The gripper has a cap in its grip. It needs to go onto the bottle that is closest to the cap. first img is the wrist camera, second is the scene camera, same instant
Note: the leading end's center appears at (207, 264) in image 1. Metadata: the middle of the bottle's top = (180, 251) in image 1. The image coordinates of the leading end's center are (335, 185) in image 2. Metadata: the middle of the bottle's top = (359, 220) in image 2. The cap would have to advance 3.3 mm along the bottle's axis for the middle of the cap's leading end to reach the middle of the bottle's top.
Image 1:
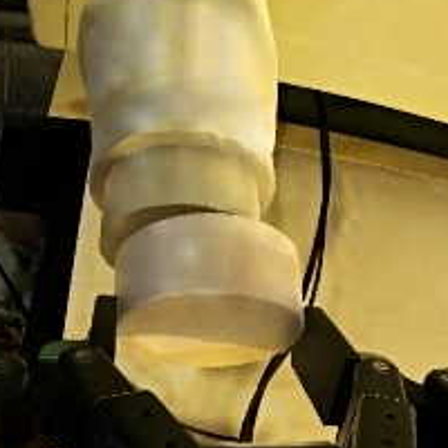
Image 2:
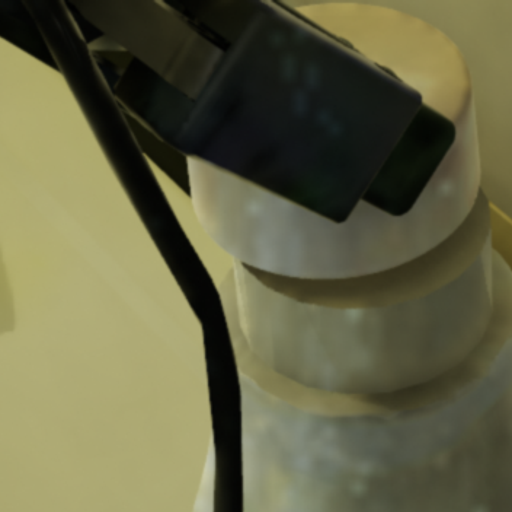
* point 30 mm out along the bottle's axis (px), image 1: (179, 335)
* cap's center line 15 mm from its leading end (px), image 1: (208, 304)
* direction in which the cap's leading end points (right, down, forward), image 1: [0.03, -0.87, 0.49]
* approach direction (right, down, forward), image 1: [0.05, -0.88, 0.47]
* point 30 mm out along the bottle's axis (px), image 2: (352, 107)
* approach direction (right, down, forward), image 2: [0.08, 0.73, 0.68]
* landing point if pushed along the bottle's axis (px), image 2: (336, 197)
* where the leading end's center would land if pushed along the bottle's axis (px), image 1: (207, 255)
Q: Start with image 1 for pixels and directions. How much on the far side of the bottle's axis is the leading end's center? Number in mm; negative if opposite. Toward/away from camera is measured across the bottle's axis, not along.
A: +2.3
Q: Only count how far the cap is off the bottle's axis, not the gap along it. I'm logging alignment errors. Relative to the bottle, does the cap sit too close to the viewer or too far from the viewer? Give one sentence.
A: It sits too far from the viewer.
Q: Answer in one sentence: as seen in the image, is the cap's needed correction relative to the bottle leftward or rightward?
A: Its needed correction is leftward.
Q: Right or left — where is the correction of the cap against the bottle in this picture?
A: Left
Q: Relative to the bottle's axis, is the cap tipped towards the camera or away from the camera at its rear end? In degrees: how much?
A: 1° towards
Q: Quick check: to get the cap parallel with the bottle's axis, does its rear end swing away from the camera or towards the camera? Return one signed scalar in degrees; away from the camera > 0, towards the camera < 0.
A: +1
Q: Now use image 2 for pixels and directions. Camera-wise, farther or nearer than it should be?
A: Farther
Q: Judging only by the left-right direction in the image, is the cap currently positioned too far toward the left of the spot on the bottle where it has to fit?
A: Yes
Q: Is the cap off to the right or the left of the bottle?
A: It's off to the left.
